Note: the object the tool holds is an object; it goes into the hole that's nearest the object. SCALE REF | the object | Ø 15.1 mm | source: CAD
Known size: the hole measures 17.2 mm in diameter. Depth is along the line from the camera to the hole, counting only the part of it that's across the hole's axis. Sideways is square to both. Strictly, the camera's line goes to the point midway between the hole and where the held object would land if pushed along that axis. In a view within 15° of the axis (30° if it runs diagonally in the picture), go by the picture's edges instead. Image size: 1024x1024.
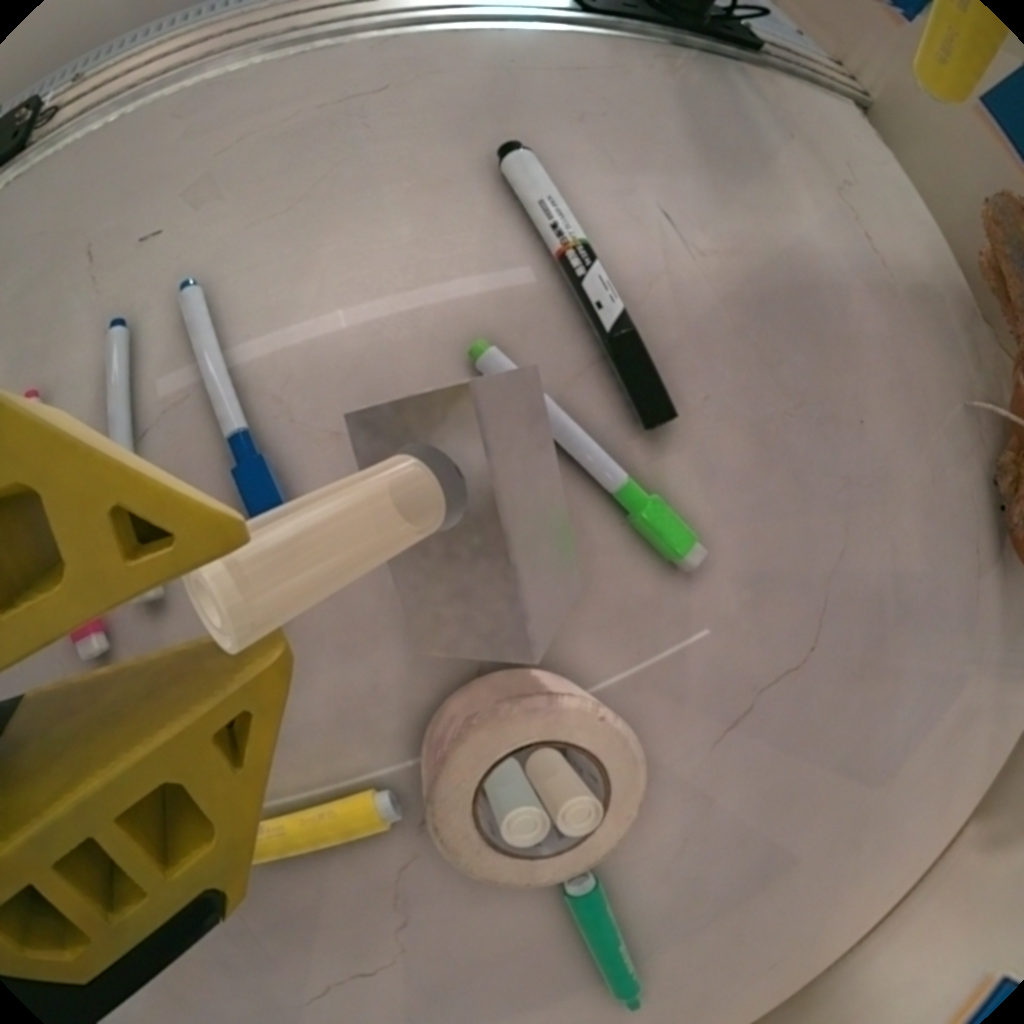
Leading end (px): [412, 495]
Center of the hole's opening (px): [425, 488]
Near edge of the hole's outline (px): [459, 468]
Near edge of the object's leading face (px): [438, 479]
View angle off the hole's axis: 38°
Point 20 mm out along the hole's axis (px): [355, 530]
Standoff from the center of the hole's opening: 0.004 m
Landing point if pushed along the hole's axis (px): [424, 488]
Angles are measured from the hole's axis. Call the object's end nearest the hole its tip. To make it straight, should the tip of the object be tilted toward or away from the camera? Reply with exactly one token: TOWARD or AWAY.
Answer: AWAY
